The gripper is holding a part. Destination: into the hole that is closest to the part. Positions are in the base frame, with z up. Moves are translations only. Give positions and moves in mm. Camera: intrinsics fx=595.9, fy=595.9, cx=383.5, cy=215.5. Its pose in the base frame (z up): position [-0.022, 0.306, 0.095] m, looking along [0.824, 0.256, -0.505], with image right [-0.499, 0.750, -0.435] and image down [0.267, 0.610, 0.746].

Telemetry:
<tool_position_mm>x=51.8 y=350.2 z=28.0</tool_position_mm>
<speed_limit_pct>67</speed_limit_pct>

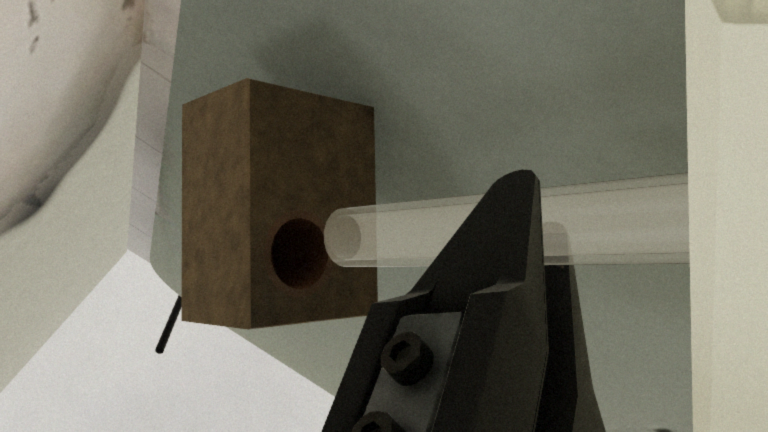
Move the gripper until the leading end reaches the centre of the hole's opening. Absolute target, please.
x=57.6 y=345.0 z=34.9

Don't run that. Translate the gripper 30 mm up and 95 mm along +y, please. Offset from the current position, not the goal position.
x=0.0 y=95.0 z=30.0
